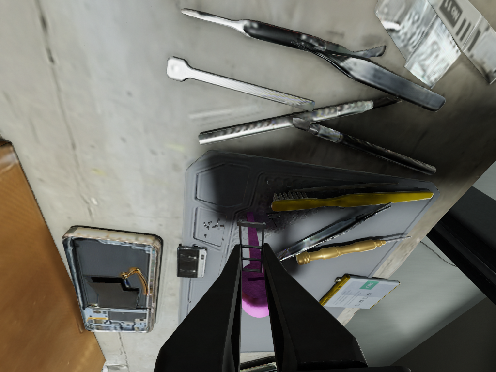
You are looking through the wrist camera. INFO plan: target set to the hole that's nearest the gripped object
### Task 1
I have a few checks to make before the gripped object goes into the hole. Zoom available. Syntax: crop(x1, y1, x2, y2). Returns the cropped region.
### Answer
crop(210, 200, 310, 300)
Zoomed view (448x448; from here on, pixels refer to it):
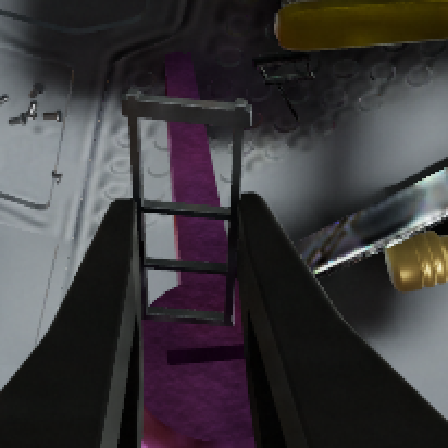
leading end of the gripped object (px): [186, 322]
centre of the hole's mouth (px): [218, 353]
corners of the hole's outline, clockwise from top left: [166, 350], [267, 341], [270, 356], [167, 365]
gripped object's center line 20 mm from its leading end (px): [185, 224]
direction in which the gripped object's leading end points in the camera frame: [0.01, 0.87, 0.50]
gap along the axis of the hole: 2.6 mm
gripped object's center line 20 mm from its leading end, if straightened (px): [184, 234]
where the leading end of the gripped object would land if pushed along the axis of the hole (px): [186, 332]
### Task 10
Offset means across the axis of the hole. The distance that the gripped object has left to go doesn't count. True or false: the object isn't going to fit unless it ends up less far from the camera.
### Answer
True
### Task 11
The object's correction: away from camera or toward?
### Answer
Toward the camera.
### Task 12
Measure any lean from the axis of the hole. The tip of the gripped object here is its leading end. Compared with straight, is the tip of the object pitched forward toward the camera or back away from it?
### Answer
The tip is pitched forward toward the camera.
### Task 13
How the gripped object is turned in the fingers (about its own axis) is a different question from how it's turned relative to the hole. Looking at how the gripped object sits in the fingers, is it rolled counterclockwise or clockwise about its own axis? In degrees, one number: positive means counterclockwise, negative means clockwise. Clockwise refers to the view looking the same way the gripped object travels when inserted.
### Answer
-11.1
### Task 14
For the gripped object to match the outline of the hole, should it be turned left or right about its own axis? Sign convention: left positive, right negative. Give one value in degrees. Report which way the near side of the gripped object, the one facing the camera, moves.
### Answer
-14.1
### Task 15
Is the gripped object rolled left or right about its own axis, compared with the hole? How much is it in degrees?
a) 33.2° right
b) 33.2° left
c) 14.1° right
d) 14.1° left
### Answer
d
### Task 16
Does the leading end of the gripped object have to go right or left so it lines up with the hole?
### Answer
right
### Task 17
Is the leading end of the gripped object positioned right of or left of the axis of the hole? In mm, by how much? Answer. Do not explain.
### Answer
4.7 mm left
